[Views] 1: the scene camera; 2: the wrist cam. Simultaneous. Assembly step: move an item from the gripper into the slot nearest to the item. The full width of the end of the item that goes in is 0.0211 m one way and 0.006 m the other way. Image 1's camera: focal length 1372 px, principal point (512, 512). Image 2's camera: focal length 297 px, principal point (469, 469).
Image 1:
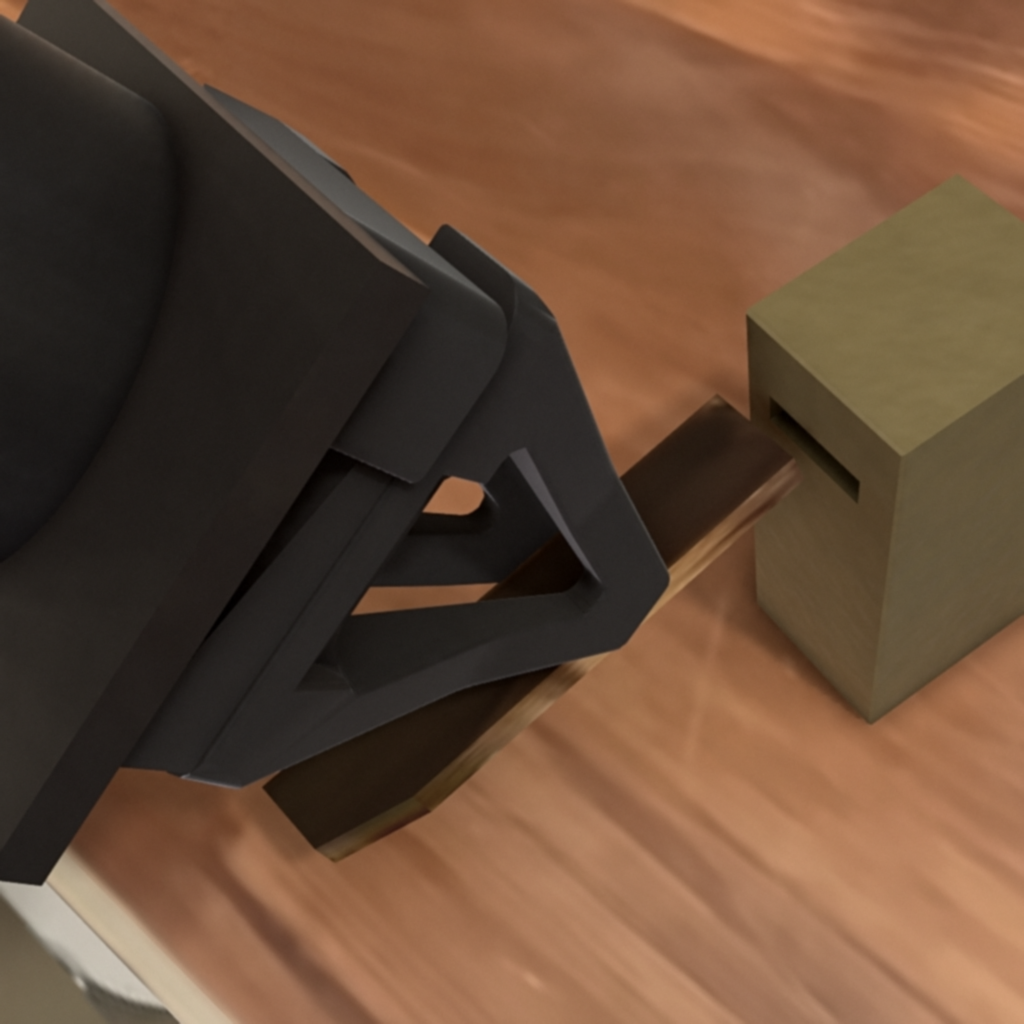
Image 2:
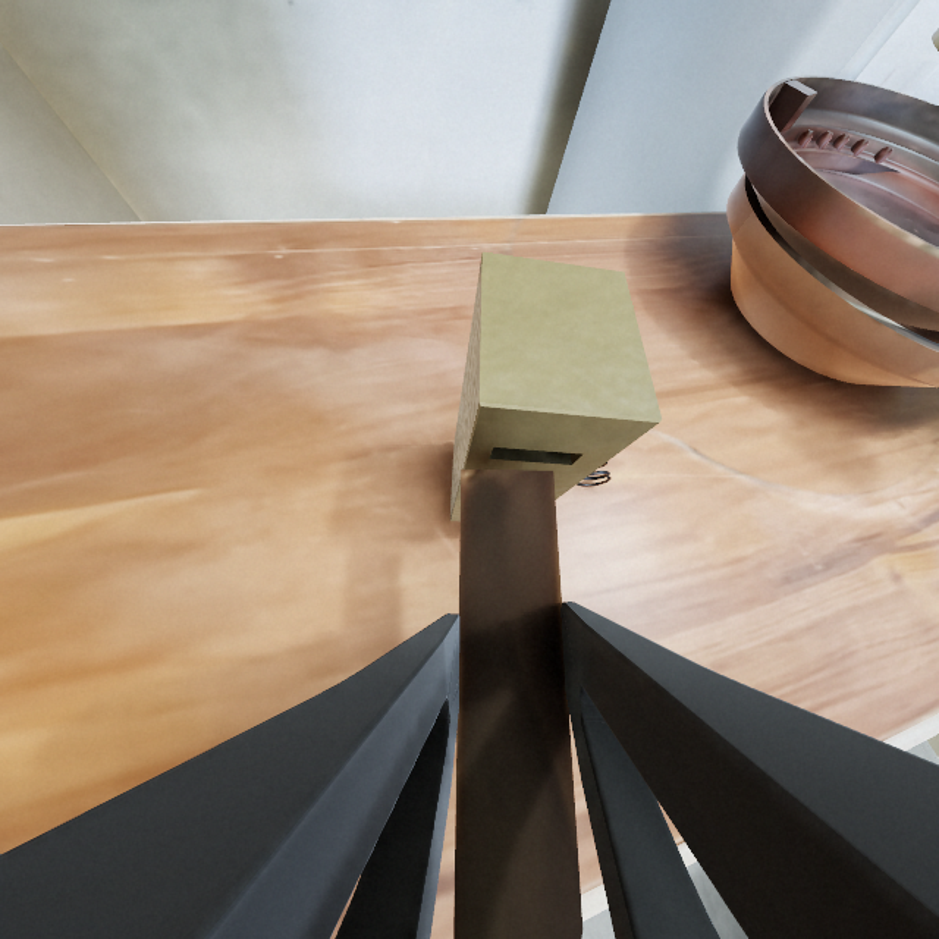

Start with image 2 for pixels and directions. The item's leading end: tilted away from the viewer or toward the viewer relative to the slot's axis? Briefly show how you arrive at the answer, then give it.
If it were straight, the item would be seen about 68° from end-on
It's seen about 79° from end-on
Its back end leans 79 - 68 = 11° away from the viewer, so its leading end points toward the viewer
So: Toward
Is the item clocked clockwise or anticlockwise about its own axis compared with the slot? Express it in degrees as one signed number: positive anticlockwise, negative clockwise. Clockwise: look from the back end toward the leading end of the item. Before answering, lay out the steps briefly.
Across its leading end, its midline runs from (462, 471) to (551, 470)
Matched to the slot, that would run from (462, 470) to (548, 472)
So it's rolled about 12° anticlockwise
So: 12
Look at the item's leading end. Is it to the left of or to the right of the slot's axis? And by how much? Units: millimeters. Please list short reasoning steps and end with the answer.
Leading end at (506, 471), slot at (535, 456)
Gap along the axis ≈ 4.6 mm
Pushed straight in, it lands at (505, 453)
Its miss has a component of 28.9 px to the left
Scale that way ≈ 4.17 px/mm
Offset = 28.9 / 4.17 = 6.9 mm
So: Left, 6.9 mm
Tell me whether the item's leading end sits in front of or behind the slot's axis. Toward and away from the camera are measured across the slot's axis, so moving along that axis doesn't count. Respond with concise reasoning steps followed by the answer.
Image 2: leading end at (506, 471), slot at (535, 456)
Image 1: leading end at (760, 434), slot at (813, 449)
Let g be the gap along the axis, d the offset away from image 2's camera, and s the offset to the right in image 2
s ≈ -6.9 mm
In image 2 it looks 3.0 mm out along the axis: 0.91 g + 0.42 d + 0.02 s = 3.0
In image 1 it looks -6.7 mm across the axis (down is positive): 0.69 d + 0.72 s = -6.7
Solving: g = 4.6 mm, d = -2.5 mm
So: In front
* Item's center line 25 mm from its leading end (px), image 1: (645, 535)
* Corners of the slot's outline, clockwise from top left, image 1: (769, 395), (859, 481), (858, 504), (770, 419)
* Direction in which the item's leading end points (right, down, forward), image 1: [0.76, -0.65, 0.04]
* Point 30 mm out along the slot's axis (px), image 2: (543, 588)
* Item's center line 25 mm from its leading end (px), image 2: (508, 583)
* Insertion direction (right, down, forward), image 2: [0.03, -0.92, 0.38]
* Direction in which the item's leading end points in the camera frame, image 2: [0.01, -0.98, 0.20]
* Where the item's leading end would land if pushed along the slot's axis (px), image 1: (783, 419)
